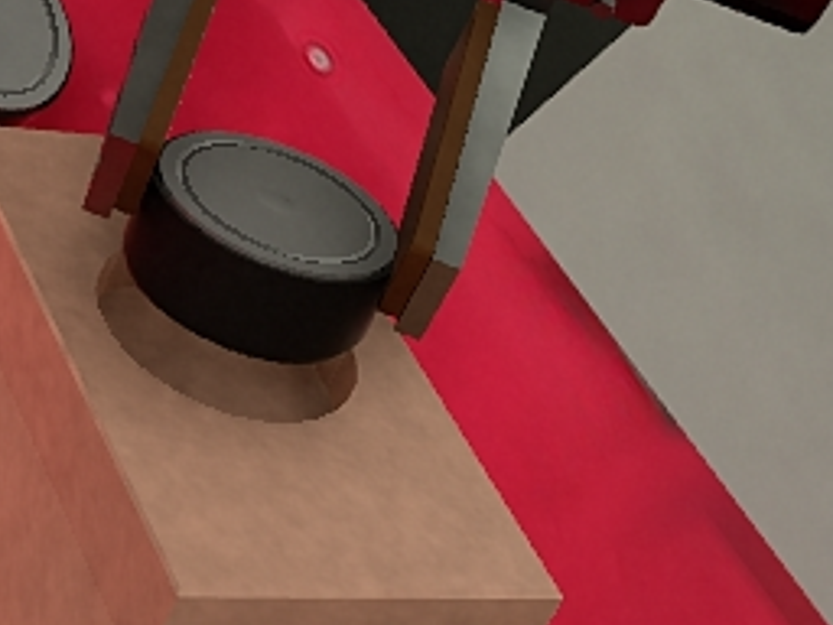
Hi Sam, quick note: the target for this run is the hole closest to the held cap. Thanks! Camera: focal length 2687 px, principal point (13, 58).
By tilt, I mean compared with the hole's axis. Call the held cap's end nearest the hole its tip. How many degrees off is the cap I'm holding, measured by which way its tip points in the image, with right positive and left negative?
2°
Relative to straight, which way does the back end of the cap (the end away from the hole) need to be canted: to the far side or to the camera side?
Camera side
